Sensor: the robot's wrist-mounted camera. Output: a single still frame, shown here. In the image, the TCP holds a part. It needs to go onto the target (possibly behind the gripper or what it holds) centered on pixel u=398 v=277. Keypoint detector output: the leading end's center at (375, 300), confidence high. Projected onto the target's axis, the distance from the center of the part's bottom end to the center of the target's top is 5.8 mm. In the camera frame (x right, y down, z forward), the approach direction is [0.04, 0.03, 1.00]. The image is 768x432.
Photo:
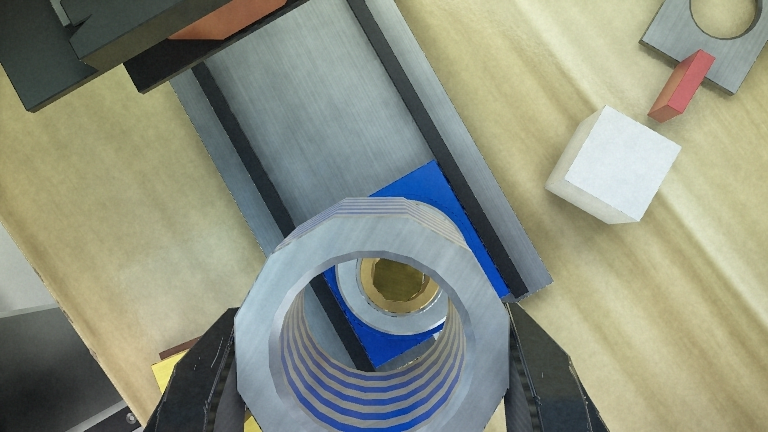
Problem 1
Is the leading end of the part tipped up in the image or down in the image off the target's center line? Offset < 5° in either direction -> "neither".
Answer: Up
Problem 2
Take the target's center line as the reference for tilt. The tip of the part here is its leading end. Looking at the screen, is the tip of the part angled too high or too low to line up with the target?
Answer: Too high
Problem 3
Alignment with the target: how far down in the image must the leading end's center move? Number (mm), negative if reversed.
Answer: -5.0
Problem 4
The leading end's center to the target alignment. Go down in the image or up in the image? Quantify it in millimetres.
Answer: 5.0 mm up
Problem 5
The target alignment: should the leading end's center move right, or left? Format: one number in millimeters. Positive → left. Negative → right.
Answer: -4.9
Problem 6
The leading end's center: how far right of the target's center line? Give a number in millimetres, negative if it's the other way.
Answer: -4.9
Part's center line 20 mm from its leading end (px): (374, 320)
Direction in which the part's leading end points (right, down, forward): [0.00, -0.09, 1.00]
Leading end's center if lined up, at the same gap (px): (397, 278)
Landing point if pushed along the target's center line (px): (377, 298)
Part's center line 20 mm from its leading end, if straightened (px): (371, 308)
